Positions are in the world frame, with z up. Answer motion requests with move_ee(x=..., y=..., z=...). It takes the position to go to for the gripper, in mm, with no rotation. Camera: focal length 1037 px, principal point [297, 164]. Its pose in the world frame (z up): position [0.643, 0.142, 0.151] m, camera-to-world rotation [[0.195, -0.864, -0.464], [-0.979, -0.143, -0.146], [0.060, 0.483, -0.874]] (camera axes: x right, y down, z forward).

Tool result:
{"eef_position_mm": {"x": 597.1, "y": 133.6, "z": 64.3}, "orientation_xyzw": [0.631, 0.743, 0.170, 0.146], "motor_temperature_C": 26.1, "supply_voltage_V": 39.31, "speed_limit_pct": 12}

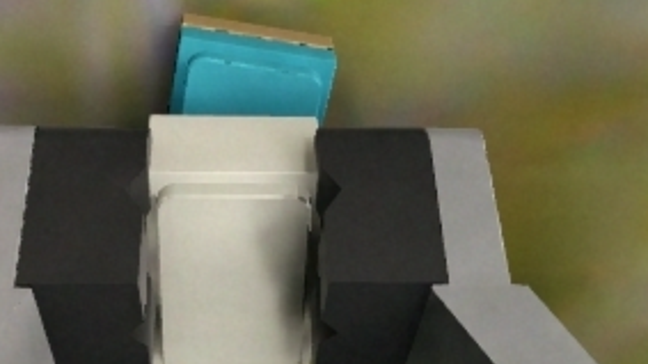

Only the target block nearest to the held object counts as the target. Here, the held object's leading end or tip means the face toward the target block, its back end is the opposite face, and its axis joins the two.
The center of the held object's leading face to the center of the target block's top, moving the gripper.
move_ee(x=597.2, y=133.5, z=60.5)

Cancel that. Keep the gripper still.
move_ee(x=597.1, y=133.6, z=64.3)
